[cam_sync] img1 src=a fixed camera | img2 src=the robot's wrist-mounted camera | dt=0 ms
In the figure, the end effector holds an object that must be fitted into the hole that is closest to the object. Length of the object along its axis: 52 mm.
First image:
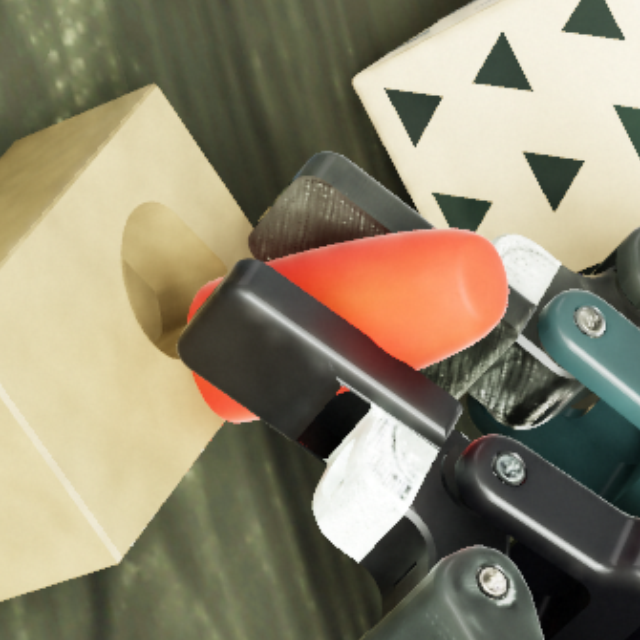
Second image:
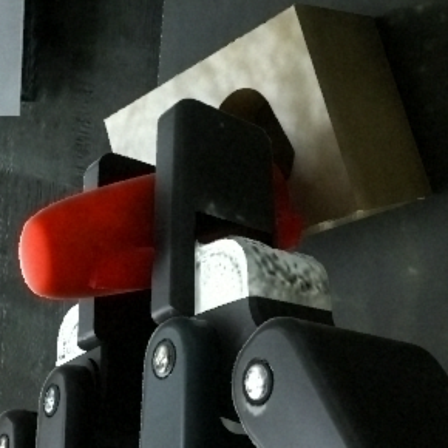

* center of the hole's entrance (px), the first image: (174, 281)
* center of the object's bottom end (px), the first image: (235, 352)
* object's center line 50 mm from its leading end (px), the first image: (488, 279)
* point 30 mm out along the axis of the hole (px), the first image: (329, 222)
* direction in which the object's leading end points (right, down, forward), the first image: [-0.68, 0.20, 0.71]
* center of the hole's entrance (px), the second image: (247, 146)
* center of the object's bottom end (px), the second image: (266, 210)
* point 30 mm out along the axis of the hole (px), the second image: (137, 154)
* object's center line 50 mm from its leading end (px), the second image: (42, 259)
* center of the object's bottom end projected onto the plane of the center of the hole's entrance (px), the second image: (269, 210)
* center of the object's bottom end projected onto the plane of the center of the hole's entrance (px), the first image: (229, 354)

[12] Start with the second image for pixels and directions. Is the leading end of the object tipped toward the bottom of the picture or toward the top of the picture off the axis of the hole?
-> up

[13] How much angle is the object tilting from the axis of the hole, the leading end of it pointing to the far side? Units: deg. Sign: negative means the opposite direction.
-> -5

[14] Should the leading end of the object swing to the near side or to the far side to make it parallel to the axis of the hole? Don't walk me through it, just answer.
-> far side

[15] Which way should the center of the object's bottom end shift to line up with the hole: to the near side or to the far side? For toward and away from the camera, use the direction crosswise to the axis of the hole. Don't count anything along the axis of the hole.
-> far side

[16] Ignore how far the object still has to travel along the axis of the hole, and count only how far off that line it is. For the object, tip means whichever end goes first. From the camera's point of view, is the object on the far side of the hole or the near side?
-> The near side
